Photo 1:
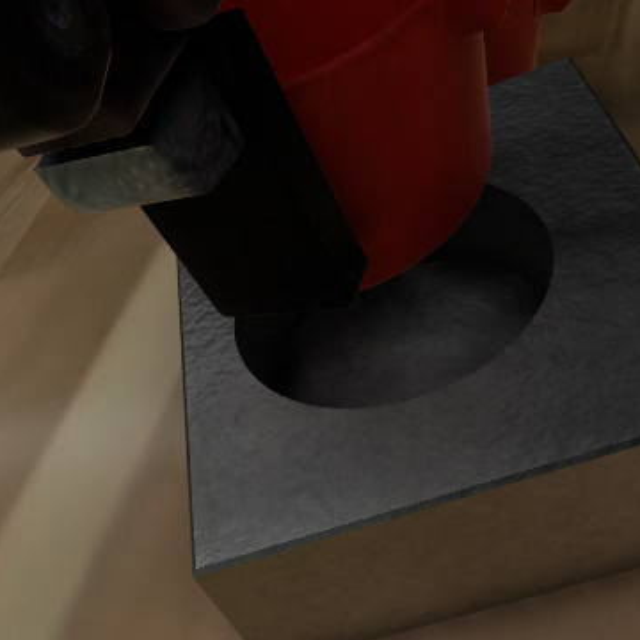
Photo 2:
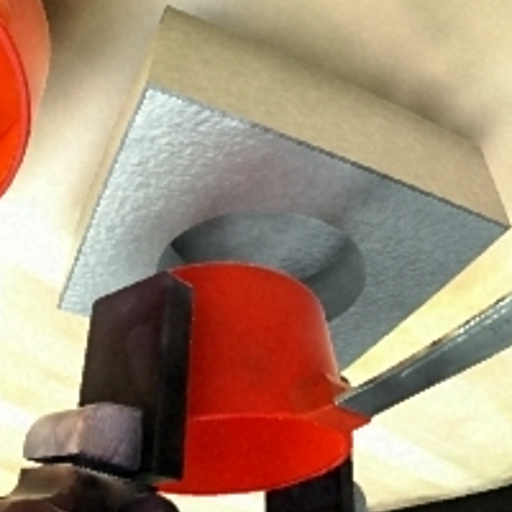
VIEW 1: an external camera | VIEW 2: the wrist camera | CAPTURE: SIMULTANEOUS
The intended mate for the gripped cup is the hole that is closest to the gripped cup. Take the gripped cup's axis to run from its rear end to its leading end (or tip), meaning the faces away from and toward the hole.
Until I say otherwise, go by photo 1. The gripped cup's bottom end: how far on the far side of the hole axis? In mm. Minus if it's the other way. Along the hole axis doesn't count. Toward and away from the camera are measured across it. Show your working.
Photo 1: leading end at (332, 191), hole at (385, 283)
Photo 2: leading end at (215, 322), hole at (261, 283)
Let g be the gap along the axis, d the offset away from photo 1's camera, and s the offset to the right in photo 1
s ≈ -3.4 mm
In photo 1 it looks 16.2 mm out along the axis: 0.78 g + 0.63 d + 0.01 s = 16.2
In photo 2 it looks -11.1 mm across the axis (right is positive): -0.9 d + 0.43 s = -11.1
Solving: g = 12.2 mm, d = 10.7 mm
Answer: 10.7

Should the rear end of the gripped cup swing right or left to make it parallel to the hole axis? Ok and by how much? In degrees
Left, 1°

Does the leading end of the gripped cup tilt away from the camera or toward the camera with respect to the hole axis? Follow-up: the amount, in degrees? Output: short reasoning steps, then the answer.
If it were straight, the gripped cup would be seen about 57° from end-on
It's seen about 53° from end-on
Its rear end leans 57 - 53 = 4° toward the camera, so its leading end points away from the camera
Answer: Away, 4°
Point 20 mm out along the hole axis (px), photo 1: (352, 178)
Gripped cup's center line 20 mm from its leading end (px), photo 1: (296, 78)
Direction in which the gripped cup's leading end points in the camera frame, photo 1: [0.28, 0.50, 0.82]
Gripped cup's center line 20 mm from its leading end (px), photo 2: (221, 399)
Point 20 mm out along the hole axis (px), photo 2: (263, 352)
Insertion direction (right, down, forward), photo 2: [-0.07, -0.75, 0.66]
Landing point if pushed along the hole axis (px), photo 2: (217, 280)
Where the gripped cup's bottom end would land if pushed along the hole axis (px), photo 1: (353, 252)
